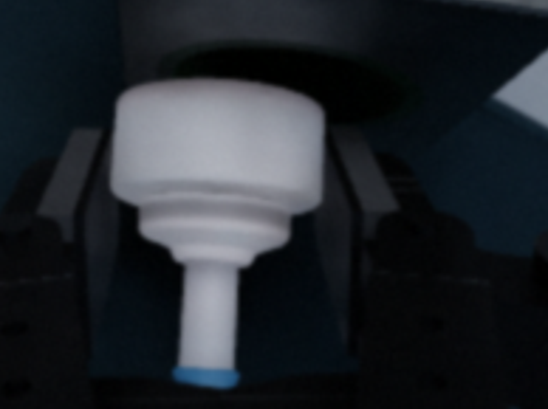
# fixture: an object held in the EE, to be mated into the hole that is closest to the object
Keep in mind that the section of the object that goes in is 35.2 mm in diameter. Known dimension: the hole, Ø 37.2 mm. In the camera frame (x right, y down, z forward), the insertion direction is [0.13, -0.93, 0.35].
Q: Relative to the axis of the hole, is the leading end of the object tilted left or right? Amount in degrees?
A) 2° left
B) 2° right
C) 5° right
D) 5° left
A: D
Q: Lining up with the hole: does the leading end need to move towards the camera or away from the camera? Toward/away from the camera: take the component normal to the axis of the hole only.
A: towards
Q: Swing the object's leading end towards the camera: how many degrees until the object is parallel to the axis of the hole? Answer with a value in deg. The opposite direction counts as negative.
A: -1
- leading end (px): [220, 109]
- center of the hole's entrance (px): [287, 89]
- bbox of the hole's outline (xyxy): [173, 46, 405, 124]
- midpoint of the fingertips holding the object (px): [216, 193]
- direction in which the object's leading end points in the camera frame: [0.05, -0.94, 0.34]
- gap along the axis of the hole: 0.2 cm
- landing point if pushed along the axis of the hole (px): [221, 98]
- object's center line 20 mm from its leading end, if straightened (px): [204, 226]
